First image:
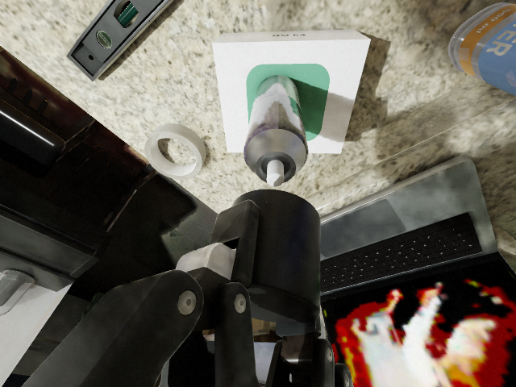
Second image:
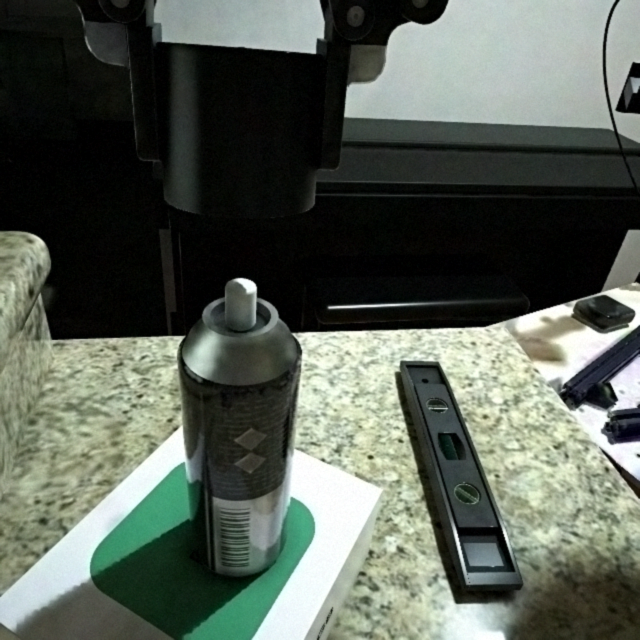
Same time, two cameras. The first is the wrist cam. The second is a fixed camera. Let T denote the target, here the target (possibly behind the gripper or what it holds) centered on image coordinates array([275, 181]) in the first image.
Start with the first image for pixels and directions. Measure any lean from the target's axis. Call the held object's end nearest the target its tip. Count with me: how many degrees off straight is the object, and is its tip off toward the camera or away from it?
5 degrees, toward the camera.
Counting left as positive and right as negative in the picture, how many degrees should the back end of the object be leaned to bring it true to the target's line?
-7°
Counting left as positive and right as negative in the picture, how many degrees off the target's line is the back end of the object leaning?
7°
